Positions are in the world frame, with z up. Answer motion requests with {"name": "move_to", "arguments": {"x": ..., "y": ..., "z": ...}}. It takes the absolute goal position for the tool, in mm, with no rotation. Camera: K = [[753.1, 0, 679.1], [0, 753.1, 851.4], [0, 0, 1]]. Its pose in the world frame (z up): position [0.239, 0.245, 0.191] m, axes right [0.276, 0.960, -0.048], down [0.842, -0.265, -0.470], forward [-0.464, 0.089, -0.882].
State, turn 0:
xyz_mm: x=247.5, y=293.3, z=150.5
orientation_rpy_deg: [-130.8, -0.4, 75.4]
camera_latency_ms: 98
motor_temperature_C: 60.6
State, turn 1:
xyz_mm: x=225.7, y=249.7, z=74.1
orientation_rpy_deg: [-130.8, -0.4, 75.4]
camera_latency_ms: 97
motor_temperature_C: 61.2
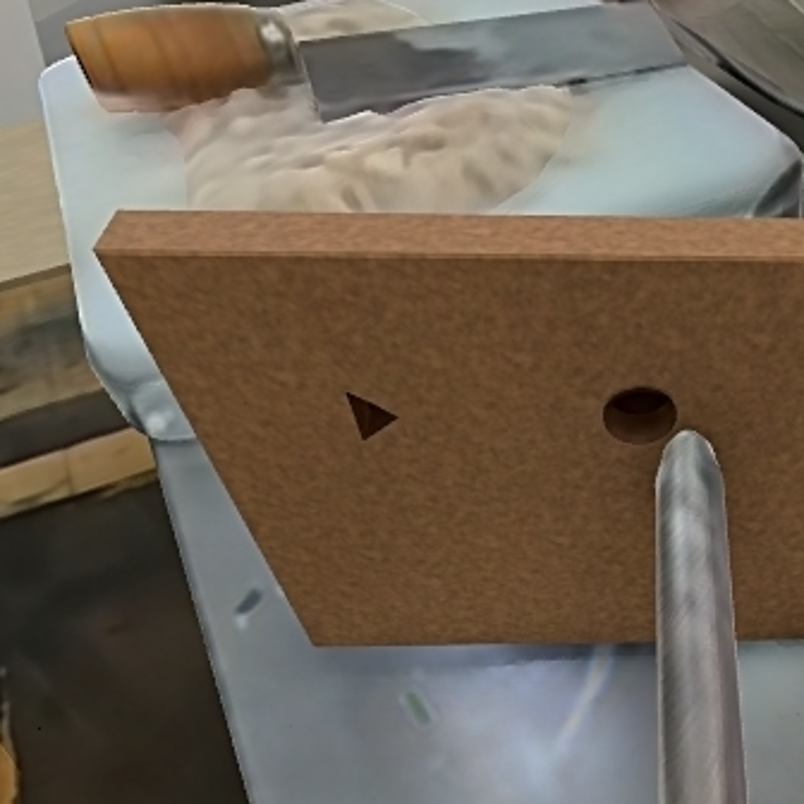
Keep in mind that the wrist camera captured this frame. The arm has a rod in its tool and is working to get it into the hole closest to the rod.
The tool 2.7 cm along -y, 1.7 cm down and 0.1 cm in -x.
{"name": "move_to", "arguments": {"x": 224.7, "y": 222.7, "z": 57.1}}

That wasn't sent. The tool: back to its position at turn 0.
{"name": "move_to", "arguments": {"x": 247.5, "y": 293.3, "z": 150.5}}
